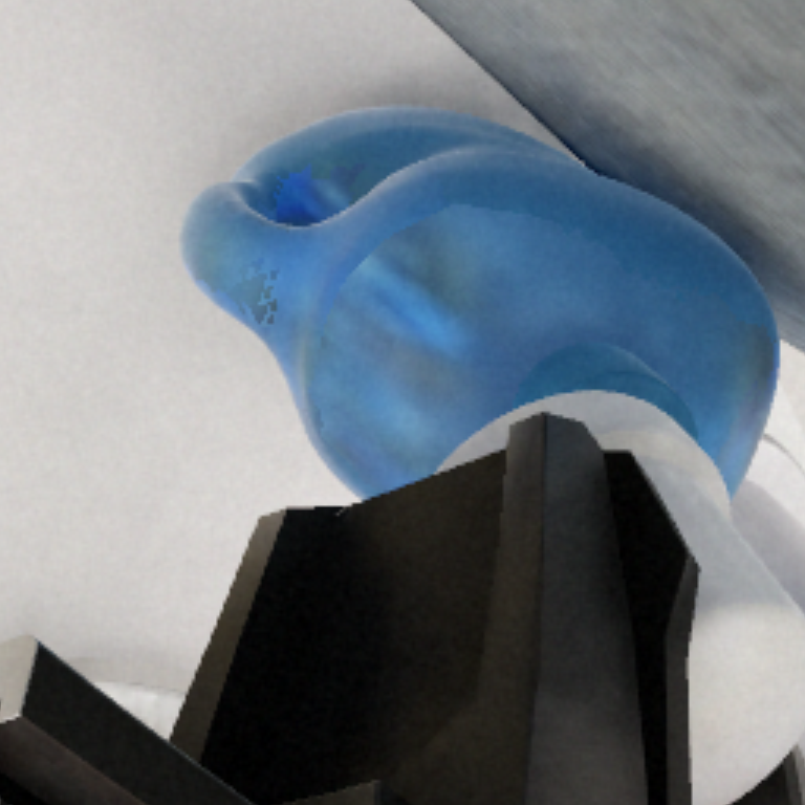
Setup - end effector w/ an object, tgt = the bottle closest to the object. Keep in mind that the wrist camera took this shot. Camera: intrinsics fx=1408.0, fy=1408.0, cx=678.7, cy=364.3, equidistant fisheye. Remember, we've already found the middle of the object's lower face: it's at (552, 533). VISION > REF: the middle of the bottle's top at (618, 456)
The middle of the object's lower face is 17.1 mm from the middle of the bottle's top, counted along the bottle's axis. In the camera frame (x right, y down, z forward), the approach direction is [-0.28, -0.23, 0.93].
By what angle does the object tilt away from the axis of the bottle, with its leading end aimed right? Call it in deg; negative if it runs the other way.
-13

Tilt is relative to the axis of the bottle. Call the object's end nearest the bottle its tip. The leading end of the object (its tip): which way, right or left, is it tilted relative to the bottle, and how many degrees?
Left, 13°

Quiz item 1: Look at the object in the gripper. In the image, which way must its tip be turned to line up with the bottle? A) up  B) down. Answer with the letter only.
B

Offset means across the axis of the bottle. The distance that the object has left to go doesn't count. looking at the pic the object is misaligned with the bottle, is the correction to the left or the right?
to the right

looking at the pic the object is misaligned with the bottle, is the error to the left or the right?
to the left

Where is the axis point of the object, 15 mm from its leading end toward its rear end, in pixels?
(642, 651)

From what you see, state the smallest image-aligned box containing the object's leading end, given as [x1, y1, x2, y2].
[396, 387, 697, 662]

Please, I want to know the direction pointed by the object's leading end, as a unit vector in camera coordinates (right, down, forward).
[-0.48, -0.46, 0.75]

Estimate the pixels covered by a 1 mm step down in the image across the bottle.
10.6

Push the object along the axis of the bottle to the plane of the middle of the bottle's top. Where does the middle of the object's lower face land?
(514, 467)
